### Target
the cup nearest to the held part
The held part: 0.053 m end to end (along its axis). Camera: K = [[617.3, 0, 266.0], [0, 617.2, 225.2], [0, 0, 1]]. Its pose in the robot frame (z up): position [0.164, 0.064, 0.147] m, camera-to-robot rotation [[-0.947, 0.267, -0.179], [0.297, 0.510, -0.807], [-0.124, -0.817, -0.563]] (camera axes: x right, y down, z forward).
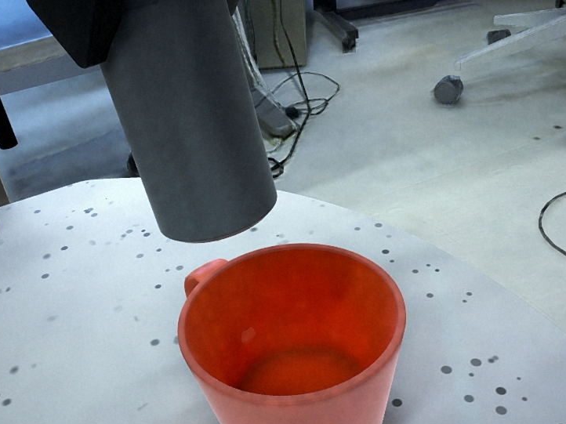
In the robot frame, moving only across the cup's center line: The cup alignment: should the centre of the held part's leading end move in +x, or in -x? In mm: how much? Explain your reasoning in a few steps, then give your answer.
Move right ≈ 12.6 mm, along [-0.98, 0.19, 0.00]
Move away from the camera ≈ -3.3 mm, along [-0.19, -0.98, 0.00]
x: 12.6 × -0.98 + -3.3 × -0.19 = -11.7 mm
=> 11.7 mm -x

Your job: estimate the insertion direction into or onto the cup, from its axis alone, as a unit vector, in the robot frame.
[0.00, 0.00, -1.00]

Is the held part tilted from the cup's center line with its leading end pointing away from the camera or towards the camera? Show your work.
If it were straight, the held part would be seen about 57° from end-on
It's seen about 67° from end-on
Its tail end leans 67 - 57 = 10° away from the camera, so its leading end points towards the camera
=> towards

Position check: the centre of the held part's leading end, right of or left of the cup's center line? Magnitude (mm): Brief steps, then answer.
Leading end at (220, 217), cup at (289, 310)
Gap along the axis ≈ 28.9 mm
Pushed straight in, it lands at (239, 310)
Its miss has a component of 49.6 px left
Scale that way ≈ 3.94 px/mm
Offset = 49.6 / 3.94 = 12.6 mm
=> 12.6 mm left

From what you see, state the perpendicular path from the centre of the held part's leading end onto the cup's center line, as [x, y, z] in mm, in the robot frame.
[-11.8, 5.5, 0.0]

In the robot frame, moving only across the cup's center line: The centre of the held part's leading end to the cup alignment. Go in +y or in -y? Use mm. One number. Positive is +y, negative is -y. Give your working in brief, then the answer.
Move right ≈ 12.6 mm, along [-0.98, 0.19, 0.00]
Move away from the camera ≈ -3.3 mm, along [-0.19, -0.98, 0.00]
y: 12.6 × 0.19 + -3.3 × -0.98 = 5.6 mm
=> 5.6

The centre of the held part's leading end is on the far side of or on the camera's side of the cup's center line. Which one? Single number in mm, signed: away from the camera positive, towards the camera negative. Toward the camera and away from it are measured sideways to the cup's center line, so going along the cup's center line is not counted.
3.3

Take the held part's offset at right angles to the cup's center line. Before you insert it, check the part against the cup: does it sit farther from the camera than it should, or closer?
Farther

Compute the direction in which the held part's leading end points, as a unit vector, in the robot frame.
[-0.07, 0.17, -0.98]

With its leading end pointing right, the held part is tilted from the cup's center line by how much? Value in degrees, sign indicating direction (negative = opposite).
6

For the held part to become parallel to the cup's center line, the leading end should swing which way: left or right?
left
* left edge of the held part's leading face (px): (163, 232)
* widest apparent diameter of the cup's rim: 214 px
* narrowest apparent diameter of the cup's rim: 146 px
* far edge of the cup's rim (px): (275, 248)
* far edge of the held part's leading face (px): (219, 194)
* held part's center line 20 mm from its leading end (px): (195, 135)
